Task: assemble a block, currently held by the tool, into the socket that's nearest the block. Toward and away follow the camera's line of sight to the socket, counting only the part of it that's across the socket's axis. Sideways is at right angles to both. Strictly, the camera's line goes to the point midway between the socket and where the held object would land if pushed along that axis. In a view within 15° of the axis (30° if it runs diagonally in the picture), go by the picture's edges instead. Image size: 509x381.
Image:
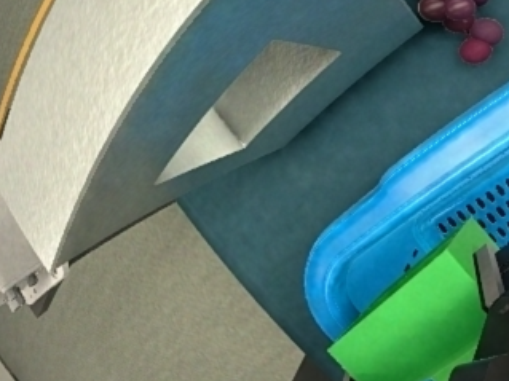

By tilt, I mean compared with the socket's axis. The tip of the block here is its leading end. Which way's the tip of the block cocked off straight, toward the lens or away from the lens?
Away
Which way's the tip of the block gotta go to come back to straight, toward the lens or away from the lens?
Toward
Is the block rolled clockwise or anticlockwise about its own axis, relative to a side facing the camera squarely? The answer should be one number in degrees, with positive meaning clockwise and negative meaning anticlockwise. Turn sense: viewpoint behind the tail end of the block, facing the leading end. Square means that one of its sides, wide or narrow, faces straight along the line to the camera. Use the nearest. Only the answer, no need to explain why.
-24
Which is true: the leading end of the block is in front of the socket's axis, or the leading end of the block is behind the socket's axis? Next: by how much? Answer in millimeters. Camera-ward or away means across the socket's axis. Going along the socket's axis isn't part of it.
Hard to tell from this view: somewhere between 9 mm behind and 19 mm behind. A closer look or another angle would help.
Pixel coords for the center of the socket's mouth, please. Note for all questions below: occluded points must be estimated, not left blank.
[253, 108]
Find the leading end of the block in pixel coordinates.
[405, 276]
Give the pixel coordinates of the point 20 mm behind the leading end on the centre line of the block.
[437, 312]
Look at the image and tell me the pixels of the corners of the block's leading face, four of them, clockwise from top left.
[381, 293], [471, 215], [446, 249], [326, 350]
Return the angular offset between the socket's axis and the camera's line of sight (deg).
74°
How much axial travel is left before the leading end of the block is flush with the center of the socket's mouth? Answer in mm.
89 mm
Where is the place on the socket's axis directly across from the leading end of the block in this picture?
[406, 288]
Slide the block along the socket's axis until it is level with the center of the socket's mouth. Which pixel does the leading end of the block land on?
[264, 109]
